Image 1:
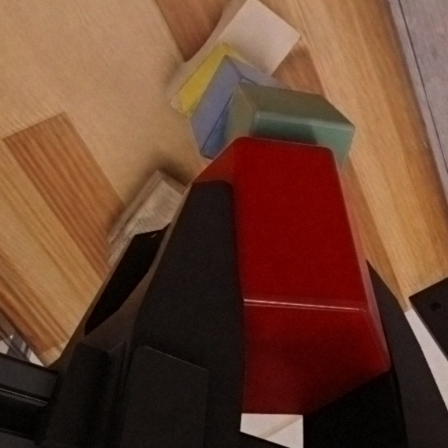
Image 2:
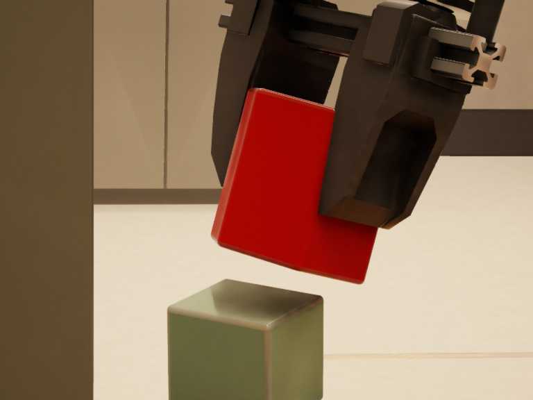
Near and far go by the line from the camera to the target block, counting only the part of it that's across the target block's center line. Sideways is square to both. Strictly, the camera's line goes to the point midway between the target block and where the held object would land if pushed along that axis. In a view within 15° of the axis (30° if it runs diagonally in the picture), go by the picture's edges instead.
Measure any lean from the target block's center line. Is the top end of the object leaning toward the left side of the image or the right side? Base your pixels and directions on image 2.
Right side

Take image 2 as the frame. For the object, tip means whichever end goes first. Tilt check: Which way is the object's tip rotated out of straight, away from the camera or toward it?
The tip is rotated 12° toward the camera.

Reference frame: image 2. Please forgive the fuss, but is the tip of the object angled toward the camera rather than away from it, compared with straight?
Yes

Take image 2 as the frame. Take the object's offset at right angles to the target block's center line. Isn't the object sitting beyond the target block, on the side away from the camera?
No

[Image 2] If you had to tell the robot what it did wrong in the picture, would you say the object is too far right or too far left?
I'd say it's too far right.
